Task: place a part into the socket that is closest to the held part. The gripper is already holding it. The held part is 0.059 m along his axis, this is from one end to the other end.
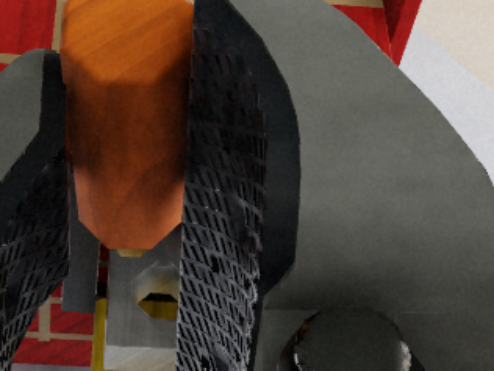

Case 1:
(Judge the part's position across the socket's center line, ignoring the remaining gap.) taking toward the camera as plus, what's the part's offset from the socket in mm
-1.2 mm

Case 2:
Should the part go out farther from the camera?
No

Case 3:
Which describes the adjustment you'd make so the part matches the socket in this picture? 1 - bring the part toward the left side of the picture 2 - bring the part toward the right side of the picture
2

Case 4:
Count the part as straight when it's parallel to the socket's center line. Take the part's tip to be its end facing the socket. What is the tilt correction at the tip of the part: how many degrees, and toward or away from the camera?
13° toward the camera

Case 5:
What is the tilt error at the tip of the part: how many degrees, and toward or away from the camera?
13° away from the camera

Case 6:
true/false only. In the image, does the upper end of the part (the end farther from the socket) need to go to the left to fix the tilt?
false
